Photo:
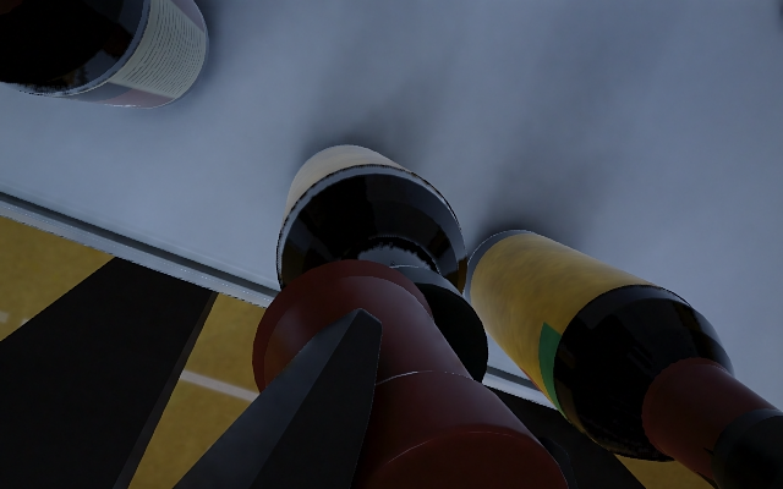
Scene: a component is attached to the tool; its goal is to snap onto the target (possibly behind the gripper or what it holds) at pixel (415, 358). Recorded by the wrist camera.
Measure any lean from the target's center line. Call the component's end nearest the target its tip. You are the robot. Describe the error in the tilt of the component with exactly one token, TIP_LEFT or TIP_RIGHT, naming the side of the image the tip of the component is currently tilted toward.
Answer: TIP_LEFT
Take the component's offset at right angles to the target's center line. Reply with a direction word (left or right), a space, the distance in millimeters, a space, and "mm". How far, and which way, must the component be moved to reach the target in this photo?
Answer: right 12.8 mm
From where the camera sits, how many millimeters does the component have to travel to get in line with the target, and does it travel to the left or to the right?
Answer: 12.8 mm, to the right
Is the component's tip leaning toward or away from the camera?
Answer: It's leaning toward the camera.
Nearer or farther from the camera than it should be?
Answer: nearer
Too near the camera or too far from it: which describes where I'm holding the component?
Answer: Too near the camera.
